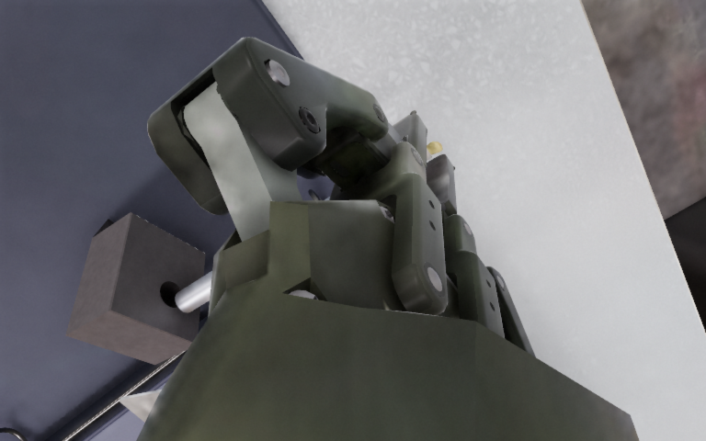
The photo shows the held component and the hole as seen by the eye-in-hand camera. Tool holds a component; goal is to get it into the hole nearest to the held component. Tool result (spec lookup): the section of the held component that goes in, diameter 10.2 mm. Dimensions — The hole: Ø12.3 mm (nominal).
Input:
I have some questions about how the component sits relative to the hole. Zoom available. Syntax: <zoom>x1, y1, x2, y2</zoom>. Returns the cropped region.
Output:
<zoom>140, 260, 240, 360</zoom>
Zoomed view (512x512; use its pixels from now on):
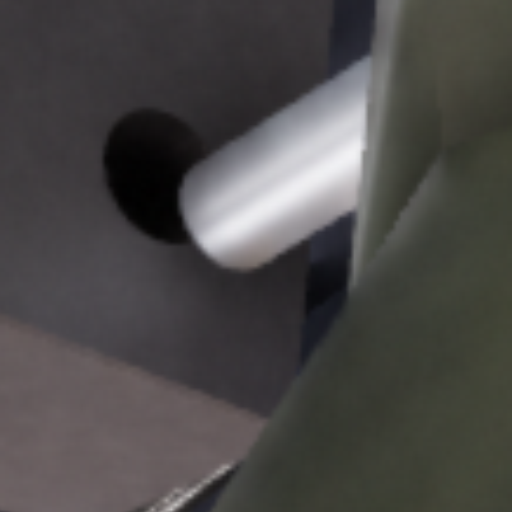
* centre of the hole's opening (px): [163, 176]
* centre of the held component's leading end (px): [221, 219]
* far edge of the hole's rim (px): [210, 152]
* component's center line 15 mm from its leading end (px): [349, 140]
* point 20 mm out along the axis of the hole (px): [327, 86]
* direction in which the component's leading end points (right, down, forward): [-0.82, 0.49, 0.29]
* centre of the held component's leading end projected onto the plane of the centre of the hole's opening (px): [203, 228]
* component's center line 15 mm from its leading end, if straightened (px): [344, 154]
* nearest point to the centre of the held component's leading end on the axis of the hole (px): [181, 166]

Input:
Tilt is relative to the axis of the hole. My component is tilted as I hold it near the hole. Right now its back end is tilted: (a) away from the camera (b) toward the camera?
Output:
a

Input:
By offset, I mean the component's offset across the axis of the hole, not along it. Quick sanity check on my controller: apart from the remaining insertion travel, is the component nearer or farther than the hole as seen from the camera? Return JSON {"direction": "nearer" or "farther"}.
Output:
{"direction": "farther"}

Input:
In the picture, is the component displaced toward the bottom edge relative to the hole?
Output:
Yes

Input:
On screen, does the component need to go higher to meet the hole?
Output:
Yes
